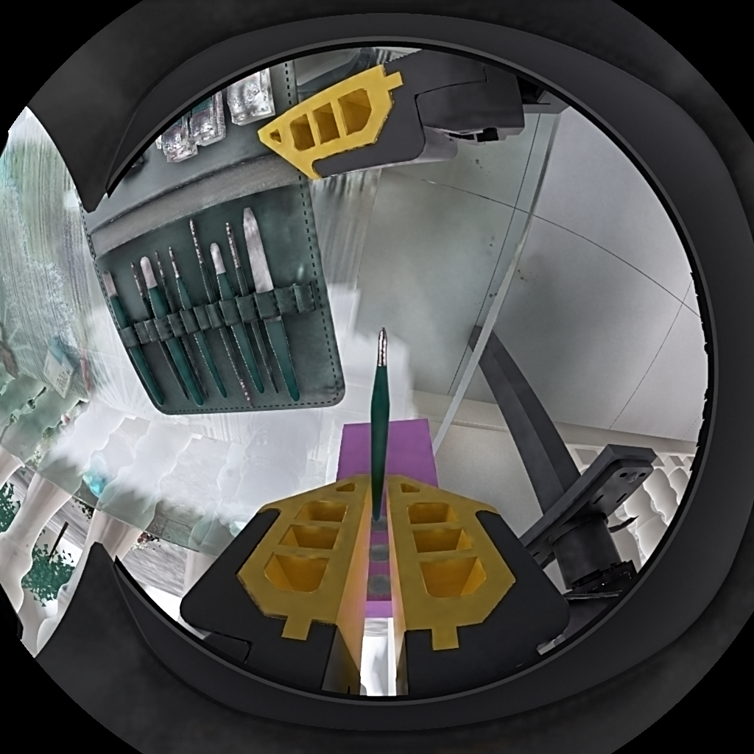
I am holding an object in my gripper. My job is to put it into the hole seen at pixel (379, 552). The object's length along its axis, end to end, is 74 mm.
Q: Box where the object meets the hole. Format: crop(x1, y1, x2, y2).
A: crop(270, 440, 420, 590)
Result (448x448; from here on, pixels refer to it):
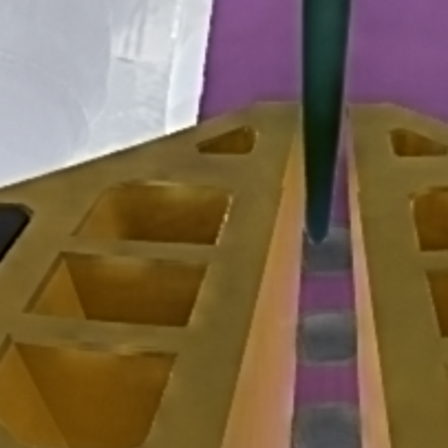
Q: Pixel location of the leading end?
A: [317, 240]
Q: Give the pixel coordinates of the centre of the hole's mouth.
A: [328, 337]
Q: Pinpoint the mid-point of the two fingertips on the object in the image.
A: [322, 136]
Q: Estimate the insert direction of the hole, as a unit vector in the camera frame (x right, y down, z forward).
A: [0.10, 0.82, 0.56]
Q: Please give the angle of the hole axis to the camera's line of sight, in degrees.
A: 24°
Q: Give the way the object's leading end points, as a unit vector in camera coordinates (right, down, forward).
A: [-0.03, 0.86, 0.50]
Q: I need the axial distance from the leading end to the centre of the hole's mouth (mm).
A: 16 mm
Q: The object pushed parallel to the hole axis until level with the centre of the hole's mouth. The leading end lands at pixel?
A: [329, 294]
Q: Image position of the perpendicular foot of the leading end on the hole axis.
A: [315, 287]
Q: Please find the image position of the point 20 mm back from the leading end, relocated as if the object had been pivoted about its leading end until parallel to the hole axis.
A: [297, 152]
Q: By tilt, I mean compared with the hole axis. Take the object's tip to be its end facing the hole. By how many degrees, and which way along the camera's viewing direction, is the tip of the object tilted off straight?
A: 2° toward the camera
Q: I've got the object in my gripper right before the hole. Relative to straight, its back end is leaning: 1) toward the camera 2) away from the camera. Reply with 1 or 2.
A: 2
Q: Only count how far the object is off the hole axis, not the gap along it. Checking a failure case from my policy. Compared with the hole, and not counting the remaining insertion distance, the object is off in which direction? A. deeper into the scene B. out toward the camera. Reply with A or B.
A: A
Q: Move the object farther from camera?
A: No
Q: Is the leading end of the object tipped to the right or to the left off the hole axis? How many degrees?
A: left, 8°
